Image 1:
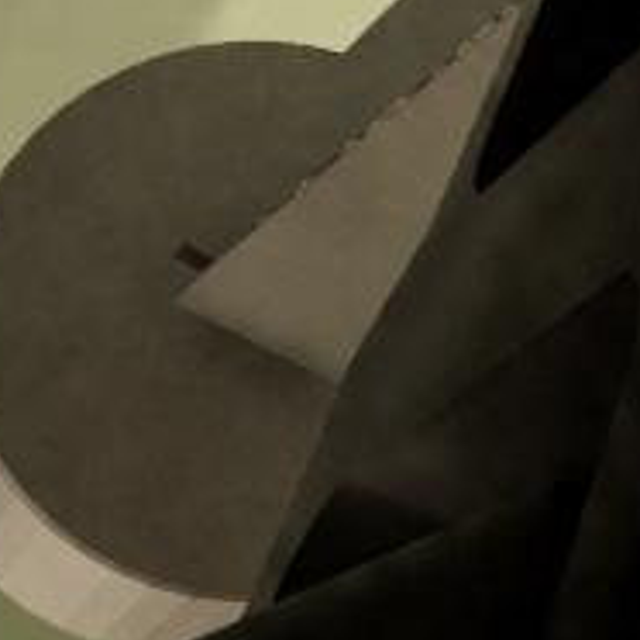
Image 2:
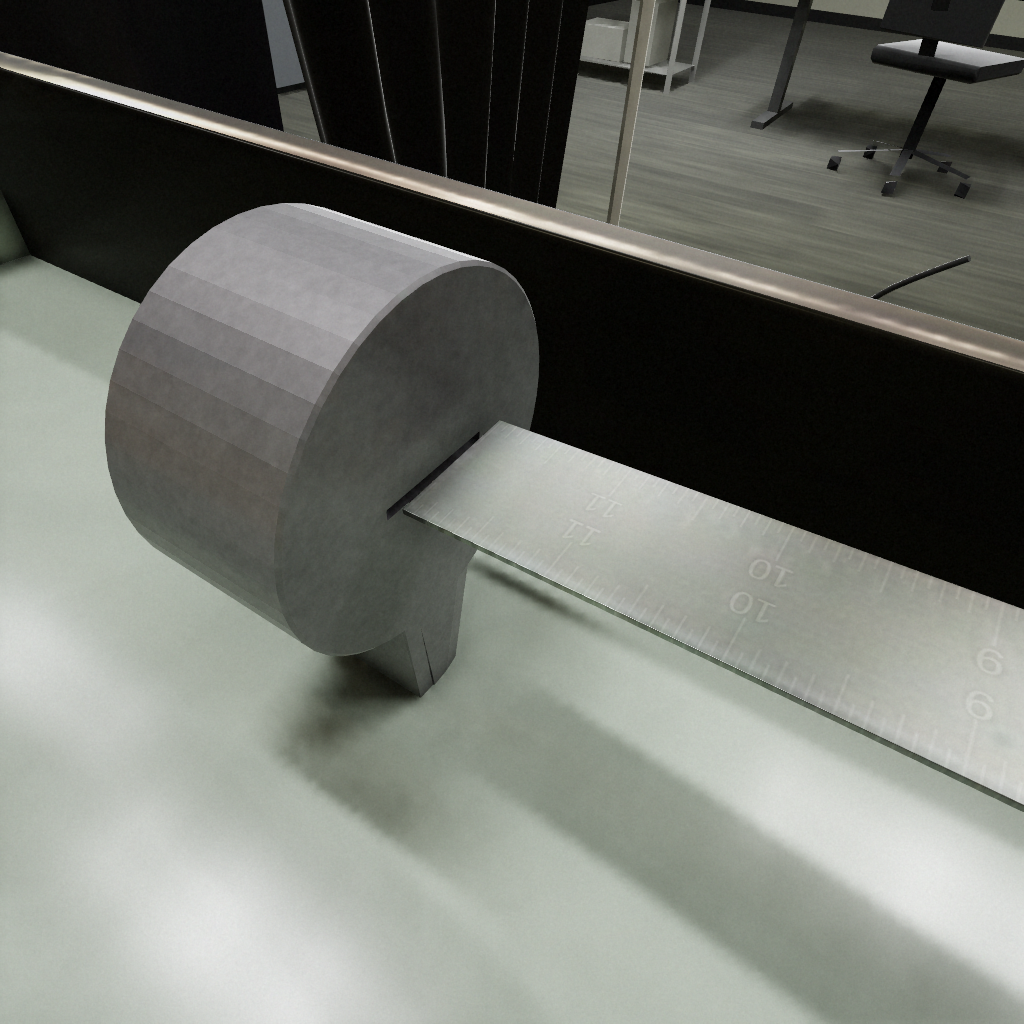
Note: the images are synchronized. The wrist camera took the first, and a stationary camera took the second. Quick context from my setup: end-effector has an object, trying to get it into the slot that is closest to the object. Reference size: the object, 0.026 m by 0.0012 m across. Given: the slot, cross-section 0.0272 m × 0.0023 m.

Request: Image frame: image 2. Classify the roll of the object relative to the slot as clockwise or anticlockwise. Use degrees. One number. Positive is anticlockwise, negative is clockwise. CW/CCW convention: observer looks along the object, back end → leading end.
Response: 6

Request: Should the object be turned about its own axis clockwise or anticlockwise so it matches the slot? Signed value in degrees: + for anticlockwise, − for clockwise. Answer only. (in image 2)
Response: -6

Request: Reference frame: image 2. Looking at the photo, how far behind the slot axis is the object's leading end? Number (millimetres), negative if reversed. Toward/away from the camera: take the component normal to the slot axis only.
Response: -6.0

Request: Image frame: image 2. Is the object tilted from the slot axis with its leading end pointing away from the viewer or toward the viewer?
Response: away

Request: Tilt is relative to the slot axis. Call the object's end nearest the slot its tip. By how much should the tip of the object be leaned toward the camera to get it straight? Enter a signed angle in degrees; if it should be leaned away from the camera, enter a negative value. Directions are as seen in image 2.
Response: 7°

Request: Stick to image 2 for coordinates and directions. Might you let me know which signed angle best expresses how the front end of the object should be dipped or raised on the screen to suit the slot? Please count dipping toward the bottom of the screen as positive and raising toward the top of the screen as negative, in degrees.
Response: -2°

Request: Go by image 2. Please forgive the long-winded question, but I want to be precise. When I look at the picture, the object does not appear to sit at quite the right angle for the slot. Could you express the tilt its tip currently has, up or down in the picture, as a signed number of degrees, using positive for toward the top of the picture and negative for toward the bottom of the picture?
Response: -2°

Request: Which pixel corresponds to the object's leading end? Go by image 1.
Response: (269, 344)

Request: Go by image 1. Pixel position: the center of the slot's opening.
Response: (272, 306)

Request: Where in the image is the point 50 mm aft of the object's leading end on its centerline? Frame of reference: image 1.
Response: (373, 274)

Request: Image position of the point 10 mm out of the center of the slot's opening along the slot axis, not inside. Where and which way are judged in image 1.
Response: (291, 283)

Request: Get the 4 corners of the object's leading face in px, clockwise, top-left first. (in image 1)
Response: (176, 292), (365, 387), (361, 395), (171, 300)

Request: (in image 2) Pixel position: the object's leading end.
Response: (454, 464)

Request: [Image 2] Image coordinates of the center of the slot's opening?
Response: (436, 472)

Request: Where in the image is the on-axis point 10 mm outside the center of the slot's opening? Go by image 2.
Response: (483, 495)

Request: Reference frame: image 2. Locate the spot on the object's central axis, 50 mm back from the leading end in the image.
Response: (749, 586)

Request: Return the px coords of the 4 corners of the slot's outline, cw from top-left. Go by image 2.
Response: (386, 510), (479, 430), (479, 440), (387, 520)

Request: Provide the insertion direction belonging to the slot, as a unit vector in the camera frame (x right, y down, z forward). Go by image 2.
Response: [-0.85, -0.40, 0.35]

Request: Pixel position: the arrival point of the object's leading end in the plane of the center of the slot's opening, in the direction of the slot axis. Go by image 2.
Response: (427, 451)

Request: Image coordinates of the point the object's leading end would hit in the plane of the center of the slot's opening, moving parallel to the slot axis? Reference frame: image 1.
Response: (259, 356)
